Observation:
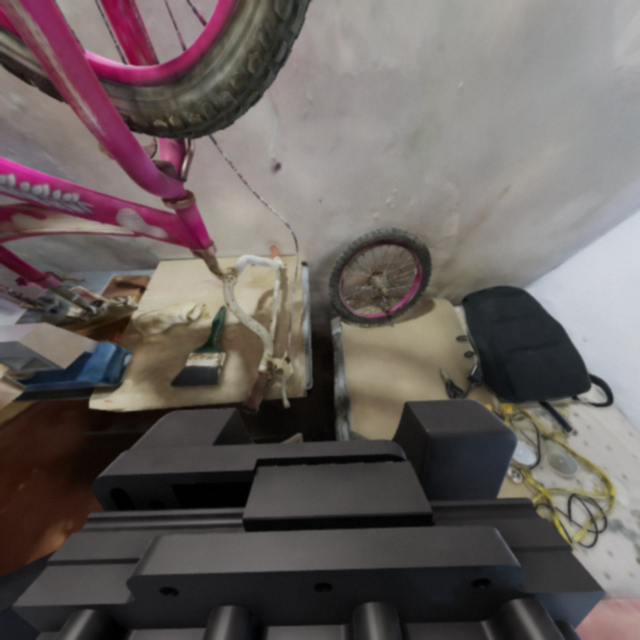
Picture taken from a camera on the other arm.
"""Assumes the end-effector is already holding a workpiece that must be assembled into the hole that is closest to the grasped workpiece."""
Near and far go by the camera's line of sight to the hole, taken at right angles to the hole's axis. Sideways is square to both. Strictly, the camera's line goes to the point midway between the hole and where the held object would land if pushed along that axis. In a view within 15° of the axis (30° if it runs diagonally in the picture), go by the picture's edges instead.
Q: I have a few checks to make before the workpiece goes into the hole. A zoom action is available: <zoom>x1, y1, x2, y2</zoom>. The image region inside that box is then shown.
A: <zoom>0, 300, 110, 410</zoom>
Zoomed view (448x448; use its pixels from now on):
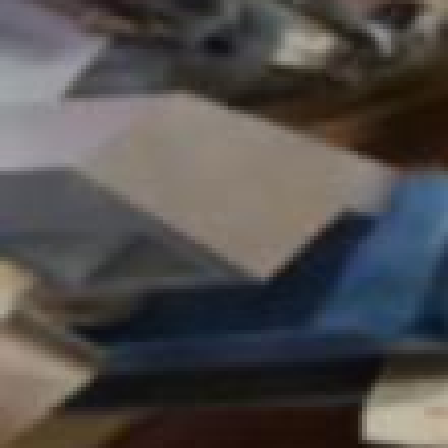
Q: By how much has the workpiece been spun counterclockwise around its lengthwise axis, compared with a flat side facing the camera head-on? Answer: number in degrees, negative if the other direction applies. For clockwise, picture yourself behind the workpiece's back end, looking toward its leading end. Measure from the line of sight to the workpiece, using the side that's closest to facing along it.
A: -19
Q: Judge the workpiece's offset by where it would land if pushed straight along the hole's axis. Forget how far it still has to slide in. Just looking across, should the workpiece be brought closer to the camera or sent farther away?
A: farther away
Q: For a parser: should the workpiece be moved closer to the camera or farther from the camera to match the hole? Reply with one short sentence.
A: It should be moved farther from the camera.
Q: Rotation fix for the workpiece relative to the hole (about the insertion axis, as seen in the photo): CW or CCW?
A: CW
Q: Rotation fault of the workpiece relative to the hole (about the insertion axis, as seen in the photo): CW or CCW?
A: CCW
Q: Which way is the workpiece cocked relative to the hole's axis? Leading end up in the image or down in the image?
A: Down
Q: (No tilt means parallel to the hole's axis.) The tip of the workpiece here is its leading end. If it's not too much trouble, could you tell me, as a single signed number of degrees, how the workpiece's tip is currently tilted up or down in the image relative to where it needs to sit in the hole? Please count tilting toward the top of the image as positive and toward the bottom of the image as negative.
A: -5°
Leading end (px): (38, 324)
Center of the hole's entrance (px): (105, 255)
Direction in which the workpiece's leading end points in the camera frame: [-0.08, -0.59, 0.81]
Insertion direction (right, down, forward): [-0.07, -0.67, 0.74]
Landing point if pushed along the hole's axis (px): (133, 251)
